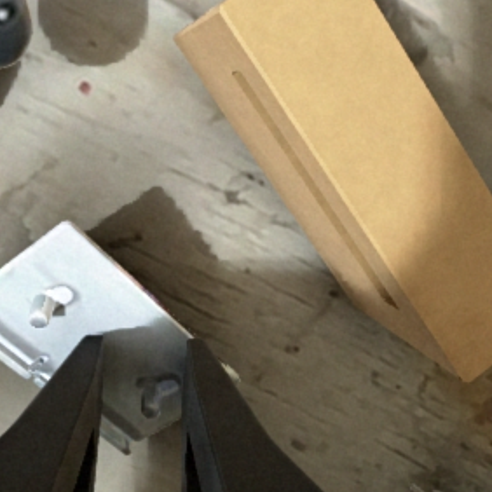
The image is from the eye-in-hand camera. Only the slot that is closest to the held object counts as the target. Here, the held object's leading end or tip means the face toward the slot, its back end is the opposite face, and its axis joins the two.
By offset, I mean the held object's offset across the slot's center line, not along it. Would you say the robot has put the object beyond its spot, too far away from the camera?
Yes

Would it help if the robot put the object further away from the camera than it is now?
No

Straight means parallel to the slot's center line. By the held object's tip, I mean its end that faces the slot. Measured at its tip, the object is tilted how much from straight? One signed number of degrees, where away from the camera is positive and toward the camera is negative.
-21°
